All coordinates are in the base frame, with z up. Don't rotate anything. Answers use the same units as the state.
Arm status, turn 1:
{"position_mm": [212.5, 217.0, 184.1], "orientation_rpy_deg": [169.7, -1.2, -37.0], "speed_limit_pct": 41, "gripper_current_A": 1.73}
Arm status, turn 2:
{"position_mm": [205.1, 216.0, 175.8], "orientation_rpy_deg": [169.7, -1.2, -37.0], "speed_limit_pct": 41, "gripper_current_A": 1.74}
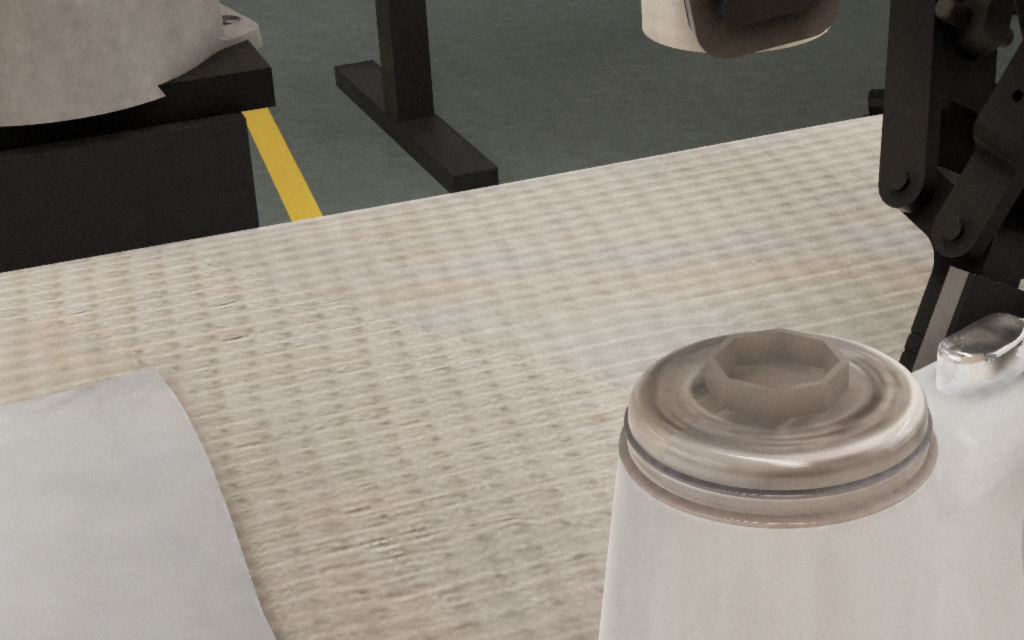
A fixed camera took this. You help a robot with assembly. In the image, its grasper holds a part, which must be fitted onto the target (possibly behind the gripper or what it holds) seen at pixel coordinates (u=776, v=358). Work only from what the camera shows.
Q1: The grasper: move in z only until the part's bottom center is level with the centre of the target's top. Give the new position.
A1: [205.1, 216.0, 114.5]
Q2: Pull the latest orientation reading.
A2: [169.7, -1.2, -37.0]
